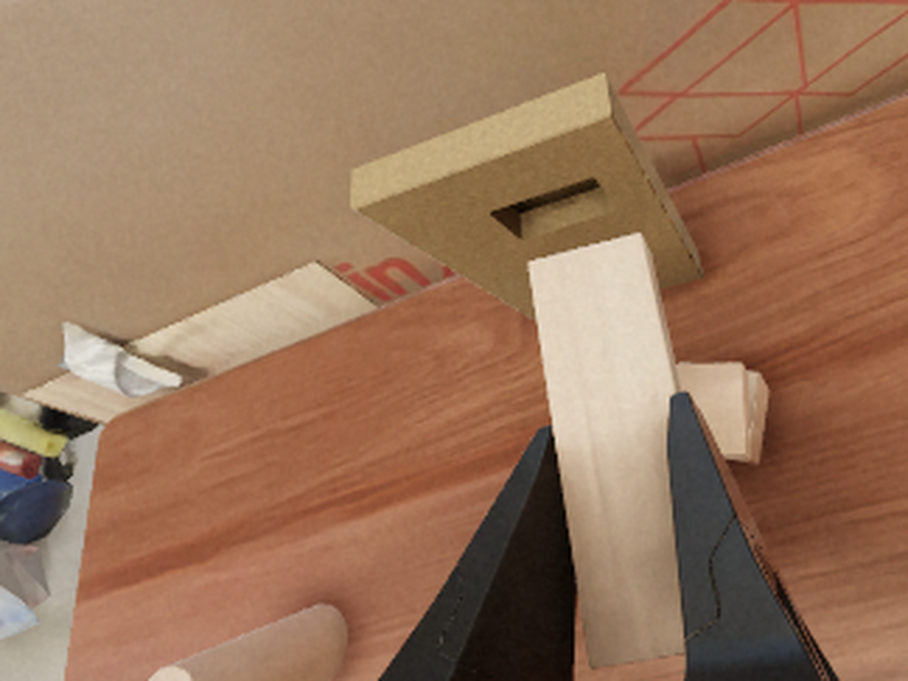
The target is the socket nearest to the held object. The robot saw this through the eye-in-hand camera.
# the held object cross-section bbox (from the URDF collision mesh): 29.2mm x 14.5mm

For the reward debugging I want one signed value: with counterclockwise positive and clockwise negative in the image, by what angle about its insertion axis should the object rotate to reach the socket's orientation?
7°
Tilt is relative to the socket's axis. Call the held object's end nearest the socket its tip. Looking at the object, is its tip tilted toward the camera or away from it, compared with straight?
toward
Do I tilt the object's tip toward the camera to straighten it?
No.
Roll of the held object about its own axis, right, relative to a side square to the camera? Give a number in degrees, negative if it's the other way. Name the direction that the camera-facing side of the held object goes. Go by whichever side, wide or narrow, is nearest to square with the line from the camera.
-11
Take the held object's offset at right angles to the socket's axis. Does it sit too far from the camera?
No.
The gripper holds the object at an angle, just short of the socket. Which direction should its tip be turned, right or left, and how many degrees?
Right, 3 degrees
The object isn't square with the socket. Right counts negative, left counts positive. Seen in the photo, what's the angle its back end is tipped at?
-3°
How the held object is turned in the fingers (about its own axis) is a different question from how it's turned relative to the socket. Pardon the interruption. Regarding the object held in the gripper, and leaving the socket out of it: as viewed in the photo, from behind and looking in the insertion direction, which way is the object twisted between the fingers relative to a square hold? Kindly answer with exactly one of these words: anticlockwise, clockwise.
clockwise
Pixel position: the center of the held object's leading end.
(591, 256)
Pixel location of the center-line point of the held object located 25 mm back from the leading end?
(608, 350)
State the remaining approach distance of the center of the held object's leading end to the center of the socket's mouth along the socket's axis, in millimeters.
28.7 mm
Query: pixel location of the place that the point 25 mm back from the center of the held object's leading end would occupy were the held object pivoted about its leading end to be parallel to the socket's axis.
(603, 348)
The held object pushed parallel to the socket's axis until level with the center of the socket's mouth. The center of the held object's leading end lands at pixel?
(578, 163)
